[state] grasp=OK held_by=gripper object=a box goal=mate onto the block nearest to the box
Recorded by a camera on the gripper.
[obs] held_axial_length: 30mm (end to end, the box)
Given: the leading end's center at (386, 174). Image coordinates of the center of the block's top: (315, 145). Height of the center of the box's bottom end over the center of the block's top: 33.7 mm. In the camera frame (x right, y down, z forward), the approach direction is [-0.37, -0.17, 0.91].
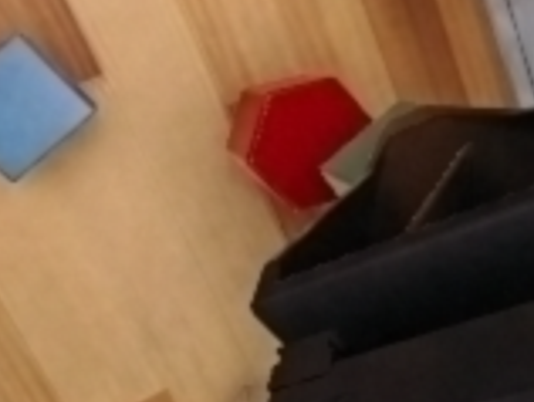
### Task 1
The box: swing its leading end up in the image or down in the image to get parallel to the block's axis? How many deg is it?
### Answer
Unclear from this view: somewhere between 12° up and 16° down. A closer look or another angle would help.
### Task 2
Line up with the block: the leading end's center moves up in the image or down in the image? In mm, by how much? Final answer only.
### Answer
up, 1 mm
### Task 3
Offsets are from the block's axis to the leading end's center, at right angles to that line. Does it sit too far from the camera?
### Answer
Yes.
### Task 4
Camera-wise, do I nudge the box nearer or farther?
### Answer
nearer
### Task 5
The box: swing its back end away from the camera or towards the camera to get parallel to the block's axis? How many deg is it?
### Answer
Can't tell exactly from this view: somewhere between 22° towards and 6° away. I'd look again from closer, or from another side.
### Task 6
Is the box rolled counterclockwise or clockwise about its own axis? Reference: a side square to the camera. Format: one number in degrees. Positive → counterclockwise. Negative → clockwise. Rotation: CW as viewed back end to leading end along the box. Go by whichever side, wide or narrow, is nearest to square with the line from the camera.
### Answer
-30
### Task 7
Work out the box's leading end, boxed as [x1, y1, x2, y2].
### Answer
[316, 97, 448, 248]
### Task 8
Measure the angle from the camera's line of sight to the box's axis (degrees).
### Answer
33°
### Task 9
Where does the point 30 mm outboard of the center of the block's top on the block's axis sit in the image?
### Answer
(347, 156)
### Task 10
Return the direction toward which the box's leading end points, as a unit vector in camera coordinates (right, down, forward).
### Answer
[-0.51, -0.24, 0.83]
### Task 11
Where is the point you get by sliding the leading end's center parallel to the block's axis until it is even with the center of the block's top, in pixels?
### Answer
(346, 159)
